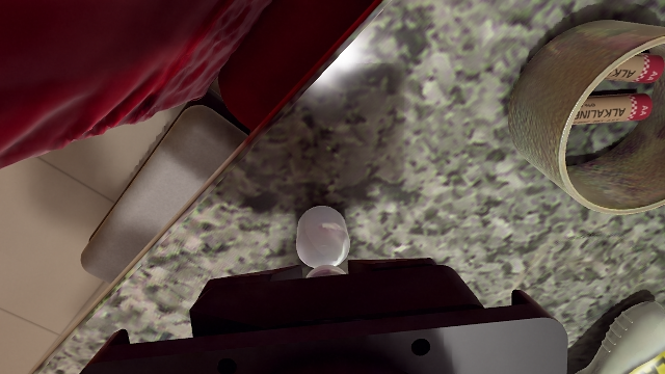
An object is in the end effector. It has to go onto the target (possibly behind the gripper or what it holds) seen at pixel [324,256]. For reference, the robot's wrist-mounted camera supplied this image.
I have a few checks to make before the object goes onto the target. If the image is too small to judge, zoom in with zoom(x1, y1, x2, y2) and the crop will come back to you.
zoom(260, 210, 380, 330)
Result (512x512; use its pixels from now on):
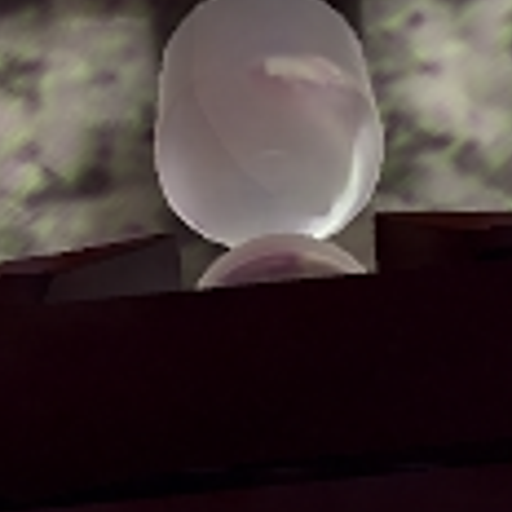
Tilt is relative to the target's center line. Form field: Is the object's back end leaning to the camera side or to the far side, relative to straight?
The back end leans 29° to the camera side.
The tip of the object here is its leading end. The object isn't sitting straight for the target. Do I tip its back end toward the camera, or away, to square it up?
Away
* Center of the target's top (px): [273, 196]
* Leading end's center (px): [286, 333]
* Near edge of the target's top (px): [268, 139]
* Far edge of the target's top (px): [278, 250]
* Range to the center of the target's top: 21.9 cm
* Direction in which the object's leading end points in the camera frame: [-0.02, 0.03, 1.00]
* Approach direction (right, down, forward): [-0.07, -0.46, 0.89]
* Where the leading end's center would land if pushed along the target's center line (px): [274, 194]
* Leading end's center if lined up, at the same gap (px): [285, 334]
